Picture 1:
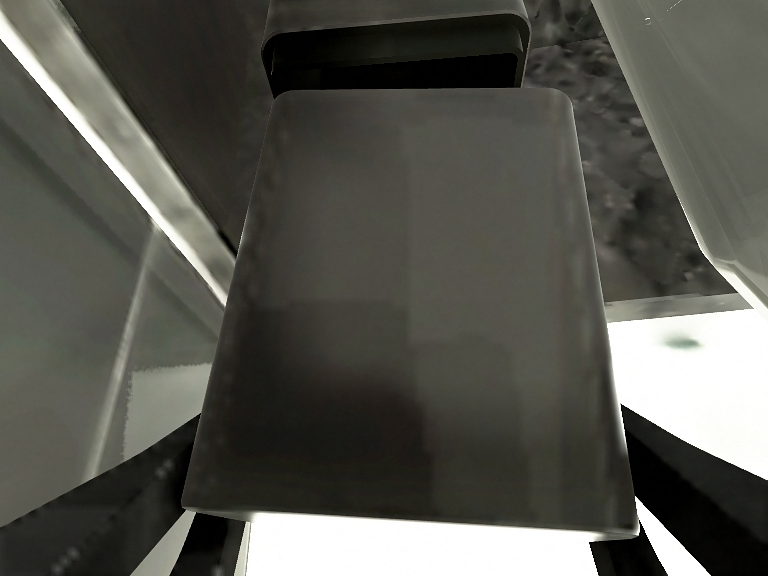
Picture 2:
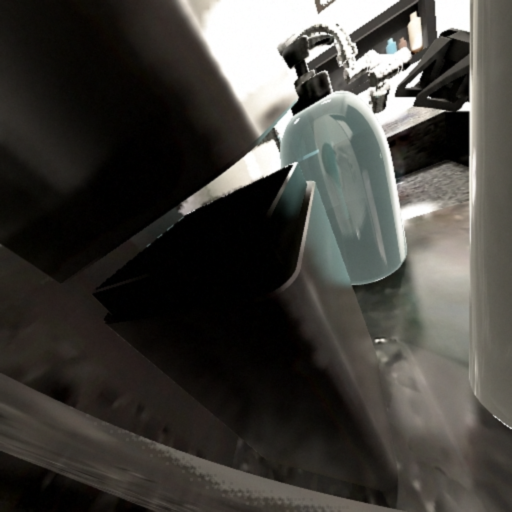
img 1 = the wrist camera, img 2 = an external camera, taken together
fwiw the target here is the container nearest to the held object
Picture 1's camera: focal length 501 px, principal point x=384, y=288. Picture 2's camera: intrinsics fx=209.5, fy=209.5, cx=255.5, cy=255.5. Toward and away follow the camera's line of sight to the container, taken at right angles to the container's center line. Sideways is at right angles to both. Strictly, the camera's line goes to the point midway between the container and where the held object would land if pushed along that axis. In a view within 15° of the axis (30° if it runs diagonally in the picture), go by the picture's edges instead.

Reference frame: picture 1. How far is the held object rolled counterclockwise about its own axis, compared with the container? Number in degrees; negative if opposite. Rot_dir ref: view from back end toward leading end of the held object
-0.2
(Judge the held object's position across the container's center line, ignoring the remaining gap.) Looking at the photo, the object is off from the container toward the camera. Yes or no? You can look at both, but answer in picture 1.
No
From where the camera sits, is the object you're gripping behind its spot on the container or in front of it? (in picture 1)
Behind
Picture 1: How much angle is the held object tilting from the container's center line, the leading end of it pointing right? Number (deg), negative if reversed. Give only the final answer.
5.4
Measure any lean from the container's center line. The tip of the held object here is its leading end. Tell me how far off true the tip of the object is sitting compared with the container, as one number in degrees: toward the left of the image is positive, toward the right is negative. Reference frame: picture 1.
-5.4°
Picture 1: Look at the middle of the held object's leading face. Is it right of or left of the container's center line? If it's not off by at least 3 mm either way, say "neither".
Right
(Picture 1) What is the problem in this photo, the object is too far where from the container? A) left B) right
B
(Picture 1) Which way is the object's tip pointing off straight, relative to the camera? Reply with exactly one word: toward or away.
toward
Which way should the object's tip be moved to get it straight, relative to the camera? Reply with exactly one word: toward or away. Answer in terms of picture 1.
away
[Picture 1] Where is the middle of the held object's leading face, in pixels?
x=418, y=186
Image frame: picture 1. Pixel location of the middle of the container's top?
x=401, y=153
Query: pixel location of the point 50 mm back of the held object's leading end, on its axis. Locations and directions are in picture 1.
x=412, y=360
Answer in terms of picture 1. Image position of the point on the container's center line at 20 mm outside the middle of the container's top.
x=404, y=206
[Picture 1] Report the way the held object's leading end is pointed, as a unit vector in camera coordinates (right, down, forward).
[0.06, -0.88, 0.46]
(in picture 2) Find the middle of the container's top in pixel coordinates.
x=204, y=220
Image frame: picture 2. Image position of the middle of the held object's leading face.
x=190, y=184
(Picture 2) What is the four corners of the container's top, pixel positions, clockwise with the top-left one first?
x=85, y=296, x=189, y=211, x=298, y=160, x=253, y=246
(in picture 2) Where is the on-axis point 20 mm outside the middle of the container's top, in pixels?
x=167, y=163
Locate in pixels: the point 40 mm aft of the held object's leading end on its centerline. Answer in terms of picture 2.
x=64, y=27
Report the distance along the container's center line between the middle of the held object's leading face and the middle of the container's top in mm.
11.9 mm
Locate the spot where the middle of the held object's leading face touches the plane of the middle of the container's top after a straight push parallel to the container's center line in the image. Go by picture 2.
x=211, y=218
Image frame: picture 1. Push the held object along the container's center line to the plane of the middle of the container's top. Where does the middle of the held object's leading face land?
x=415, y=155
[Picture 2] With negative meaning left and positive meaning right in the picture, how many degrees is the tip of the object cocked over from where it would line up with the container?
7.0°
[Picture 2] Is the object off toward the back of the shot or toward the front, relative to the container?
Toward the front
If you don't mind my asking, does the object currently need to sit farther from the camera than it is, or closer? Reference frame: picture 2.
farther
